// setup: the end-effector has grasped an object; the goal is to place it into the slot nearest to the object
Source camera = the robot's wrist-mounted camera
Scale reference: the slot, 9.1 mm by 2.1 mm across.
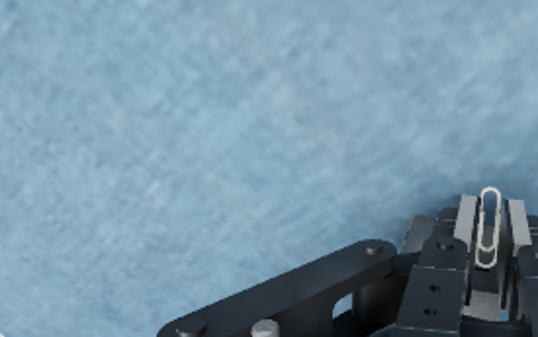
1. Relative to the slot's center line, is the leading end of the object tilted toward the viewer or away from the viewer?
toward
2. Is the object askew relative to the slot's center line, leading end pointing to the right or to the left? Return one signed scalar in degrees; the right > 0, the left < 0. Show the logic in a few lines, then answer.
Leading end at (484, 267)
20 mm back along its center line: (490, 211)
If it were straight, that would be at (493, 217)
The difference has a component of 4.1 px to the left
At about 2.93 px/mm, that's 4.1 / 2.93 = 1.4 mm
Its rear end leans asin(1.4 / 20) = 4° that way, so its leading end points to the right
Final answer: 4
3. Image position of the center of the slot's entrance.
(476, 268)
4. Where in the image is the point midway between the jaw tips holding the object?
(489, 232)
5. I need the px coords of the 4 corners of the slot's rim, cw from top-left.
(464, 265), (489, 269), (489, 272), (463, 268)
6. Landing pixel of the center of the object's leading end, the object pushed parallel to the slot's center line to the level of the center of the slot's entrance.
(484, 269)
